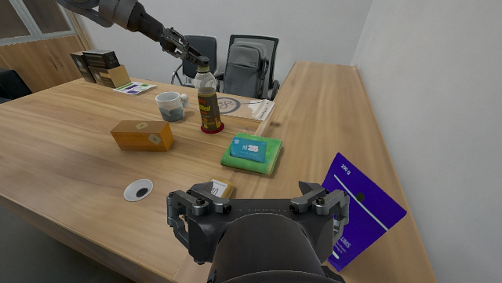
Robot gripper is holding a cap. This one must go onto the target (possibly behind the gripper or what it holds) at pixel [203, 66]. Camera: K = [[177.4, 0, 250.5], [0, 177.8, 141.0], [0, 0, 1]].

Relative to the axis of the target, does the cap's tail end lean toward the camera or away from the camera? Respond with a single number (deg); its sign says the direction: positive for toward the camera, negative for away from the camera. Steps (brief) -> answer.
If it were straight, the cap would be seen about 75° from end-on
It's seen about 67° from end-on
Its tail end leans 75 - 67 = 8° toward the camera, so its lower end points away from the camera
=> 8

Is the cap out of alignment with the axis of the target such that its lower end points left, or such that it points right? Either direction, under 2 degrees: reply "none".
Left

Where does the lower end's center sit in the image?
(202, 62)

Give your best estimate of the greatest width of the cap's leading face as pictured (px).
14 px

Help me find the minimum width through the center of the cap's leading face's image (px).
6 px

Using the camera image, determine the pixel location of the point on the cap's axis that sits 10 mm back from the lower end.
(202, 59)

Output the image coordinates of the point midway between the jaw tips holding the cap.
(205, 63)

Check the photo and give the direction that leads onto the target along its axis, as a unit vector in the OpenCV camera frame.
[-0.01, 0.77, 0.63]

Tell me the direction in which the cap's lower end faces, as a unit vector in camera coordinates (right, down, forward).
[-0.15, 0.69, 0.71]

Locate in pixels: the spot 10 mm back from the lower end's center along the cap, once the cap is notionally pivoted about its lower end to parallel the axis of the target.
(202, 59)

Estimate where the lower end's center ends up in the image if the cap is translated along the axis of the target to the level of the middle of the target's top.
(203, 66)
